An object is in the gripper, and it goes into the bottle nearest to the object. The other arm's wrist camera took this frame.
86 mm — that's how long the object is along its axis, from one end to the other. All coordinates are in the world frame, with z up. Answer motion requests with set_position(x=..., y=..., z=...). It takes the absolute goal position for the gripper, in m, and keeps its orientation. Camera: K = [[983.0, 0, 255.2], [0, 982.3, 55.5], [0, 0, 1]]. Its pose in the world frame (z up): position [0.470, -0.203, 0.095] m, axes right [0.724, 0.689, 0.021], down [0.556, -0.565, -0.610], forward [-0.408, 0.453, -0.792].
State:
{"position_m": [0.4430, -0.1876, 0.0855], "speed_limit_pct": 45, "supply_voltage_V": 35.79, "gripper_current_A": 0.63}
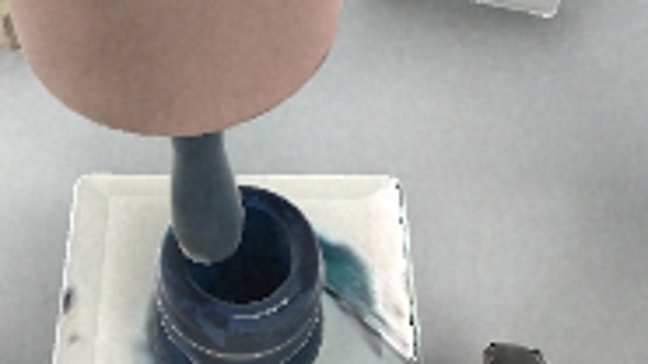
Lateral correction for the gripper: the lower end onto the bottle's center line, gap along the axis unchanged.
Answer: set_position(x=0.4442, y=-0.1859, z=0.0855)
